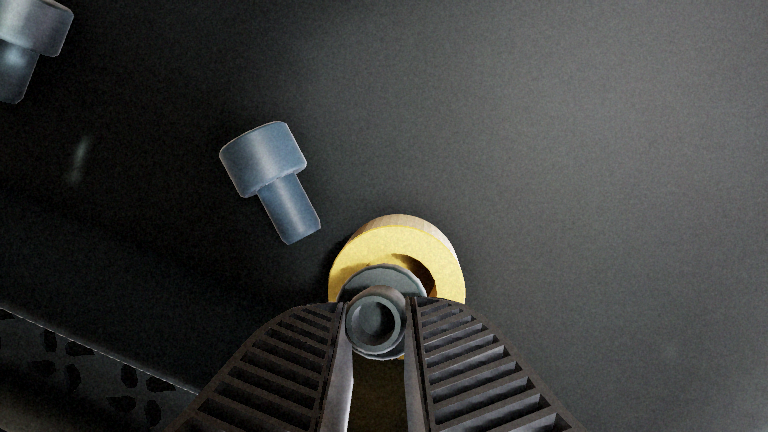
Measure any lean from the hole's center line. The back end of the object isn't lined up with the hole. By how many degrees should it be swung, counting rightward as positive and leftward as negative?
+2.6°
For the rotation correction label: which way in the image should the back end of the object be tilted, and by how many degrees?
Right, 2.6°
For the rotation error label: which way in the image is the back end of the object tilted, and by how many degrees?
Left, 2.6°
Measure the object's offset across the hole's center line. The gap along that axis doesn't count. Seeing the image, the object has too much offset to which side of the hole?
The left
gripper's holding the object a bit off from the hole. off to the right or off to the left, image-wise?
to the left
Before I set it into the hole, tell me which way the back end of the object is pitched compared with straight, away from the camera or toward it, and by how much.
Toward the camera by 11.0°
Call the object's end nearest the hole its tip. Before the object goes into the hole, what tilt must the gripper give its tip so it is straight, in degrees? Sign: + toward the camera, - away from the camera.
+11.0°
